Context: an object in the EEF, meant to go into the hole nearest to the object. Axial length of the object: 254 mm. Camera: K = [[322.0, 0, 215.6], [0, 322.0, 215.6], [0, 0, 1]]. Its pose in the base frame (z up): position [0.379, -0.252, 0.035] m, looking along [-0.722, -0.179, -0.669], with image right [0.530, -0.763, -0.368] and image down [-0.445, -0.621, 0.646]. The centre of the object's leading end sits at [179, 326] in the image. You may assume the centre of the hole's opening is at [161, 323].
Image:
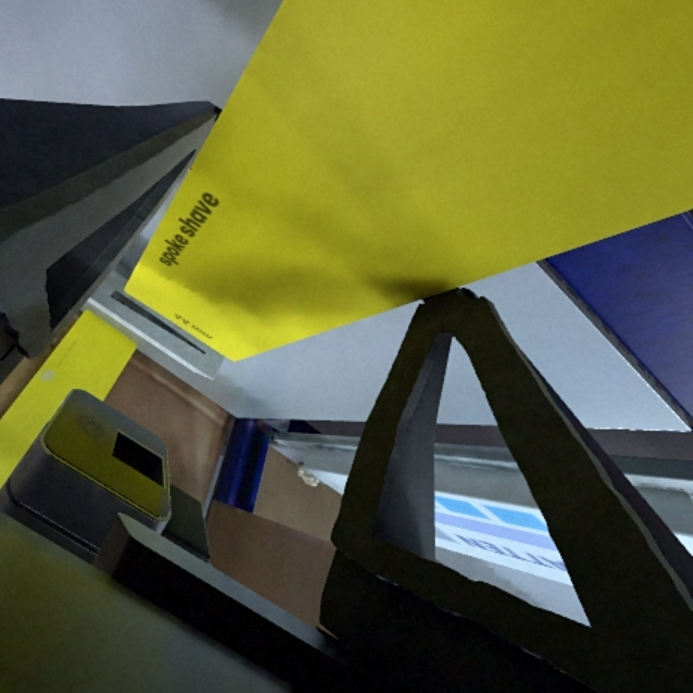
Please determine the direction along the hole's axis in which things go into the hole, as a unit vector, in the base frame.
[-0.97, 0.00, -0.25]
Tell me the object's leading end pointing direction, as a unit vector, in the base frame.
[-0.99, -0.14, -0.05]
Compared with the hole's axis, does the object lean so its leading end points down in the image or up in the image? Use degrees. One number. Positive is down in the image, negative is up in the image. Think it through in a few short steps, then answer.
Leading end at [179, 326]
50 mm back along its center line: [214, 300]
If it were straight, that would be at [216, 330]
The difference has a component of 29.1 px up in the image
At about 2.38 px/mm, that's 29.1 / 2.38 = 12.2 mm
Its tail end leans asin(12.2 / 50) = 14° that way, so its leading end points down in the image
So: 14
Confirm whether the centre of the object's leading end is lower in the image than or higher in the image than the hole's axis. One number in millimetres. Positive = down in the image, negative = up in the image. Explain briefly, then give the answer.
Leading end at [179, 326], hole at [161, 323]
Gap along the axis ≈ 42.2 mm
Pushed straight in, it lands at [159, 324]
Its miss has a component of 1.5 px down in the image
Scale that way ≈ 1.56 px/mm
Offset = 1.5 / 1.56 = 1.0 mm
So: 1.0
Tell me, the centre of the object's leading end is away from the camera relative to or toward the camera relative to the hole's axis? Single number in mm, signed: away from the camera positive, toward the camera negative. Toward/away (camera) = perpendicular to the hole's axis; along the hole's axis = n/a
-1.2
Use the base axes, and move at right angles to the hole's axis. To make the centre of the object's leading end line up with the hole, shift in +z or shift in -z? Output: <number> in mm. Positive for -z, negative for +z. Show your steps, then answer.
Move down in the image ≈ -0.9 mm, along [-0.23, -0.46, 0.86]
Move away from the camera ≈ 1.2 mm, along [0.12, -0.89, -0.44]
z: -0.9 × 0.86 + 1.2 × -0.44 = -1.3 mm
So: 1.3
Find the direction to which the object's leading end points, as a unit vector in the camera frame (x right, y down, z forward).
[-0.40, 0.49, 0.77]
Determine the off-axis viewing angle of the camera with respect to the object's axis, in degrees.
22
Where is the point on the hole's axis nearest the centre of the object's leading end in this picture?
[181, 324]
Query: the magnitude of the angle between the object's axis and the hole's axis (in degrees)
14
